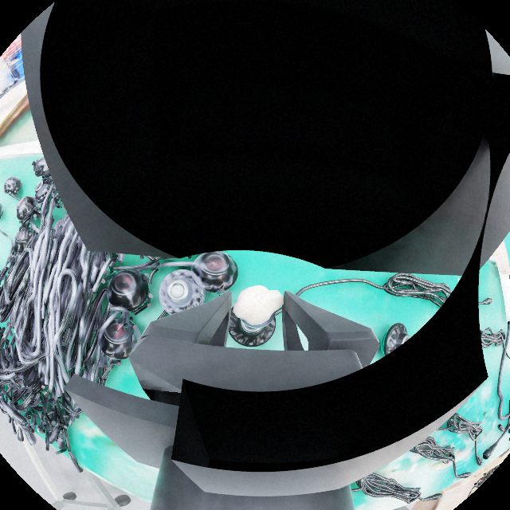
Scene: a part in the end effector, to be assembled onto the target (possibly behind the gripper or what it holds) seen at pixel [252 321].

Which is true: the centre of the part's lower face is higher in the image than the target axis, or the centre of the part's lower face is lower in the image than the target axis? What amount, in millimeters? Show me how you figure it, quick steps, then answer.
Leading end at (256, 309), target at (252, 321)
Gap along the axis ≈ 27.0 mm
Pushed straight on, it lands at (254, 313)
Its miss has a component of 8.3 px up in the image
Scale that way ≈ 1.28 px/mm
Offset = 8.3 / 1.28 = 6.5 mm
Final answer: Higher, 6.5 mm
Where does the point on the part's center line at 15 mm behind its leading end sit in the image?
(257, 305)
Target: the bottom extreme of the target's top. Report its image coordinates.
(252, 333)
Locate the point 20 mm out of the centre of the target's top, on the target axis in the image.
(254, 320)
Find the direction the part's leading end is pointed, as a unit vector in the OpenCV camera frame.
[-0.02, 0.41, 0.91]
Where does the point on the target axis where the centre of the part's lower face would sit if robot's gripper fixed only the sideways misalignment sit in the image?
(254, 319)
